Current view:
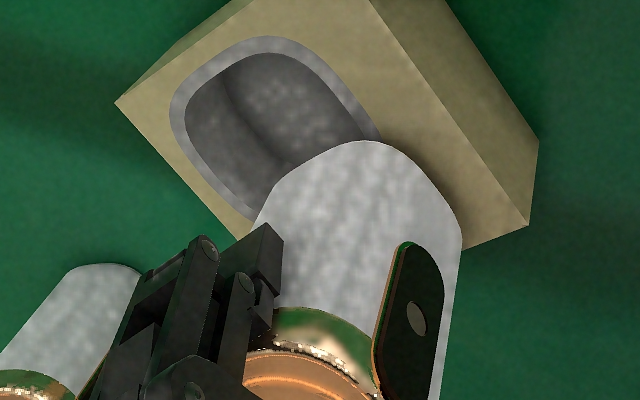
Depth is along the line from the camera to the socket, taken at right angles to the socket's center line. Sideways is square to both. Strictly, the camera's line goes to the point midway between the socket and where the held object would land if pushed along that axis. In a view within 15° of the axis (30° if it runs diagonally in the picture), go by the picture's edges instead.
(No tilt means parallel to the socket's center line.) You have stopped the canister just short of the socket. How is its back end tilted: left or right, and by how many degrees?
Right, 2°

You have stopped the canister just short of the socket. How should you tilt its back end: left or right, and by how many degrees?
Left, 2°

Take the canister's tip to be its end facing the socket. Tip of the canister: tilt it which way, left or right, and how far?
2° to the right

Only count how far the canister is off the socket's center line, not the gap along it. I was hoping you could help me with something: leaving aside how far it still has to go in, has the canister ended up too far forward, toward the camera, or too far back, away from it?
back

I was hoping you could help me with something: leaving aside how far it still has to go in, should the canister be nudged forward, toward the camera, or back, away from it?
forward

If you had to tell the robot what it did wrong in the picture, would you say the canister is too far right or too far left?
I'd say it's too far right.

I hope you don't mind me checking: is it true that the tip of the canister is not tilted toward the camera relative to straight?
Yes
